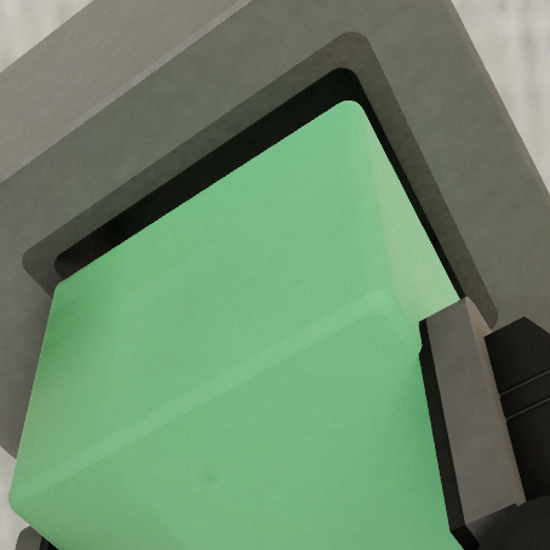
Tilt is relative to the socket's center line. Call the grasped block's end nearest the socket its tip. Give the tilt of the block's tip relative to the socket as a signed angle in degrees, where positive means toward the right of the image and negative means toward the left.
+3°

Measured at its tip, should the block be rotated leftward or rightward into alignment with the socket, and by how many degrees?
Leftward, 3°
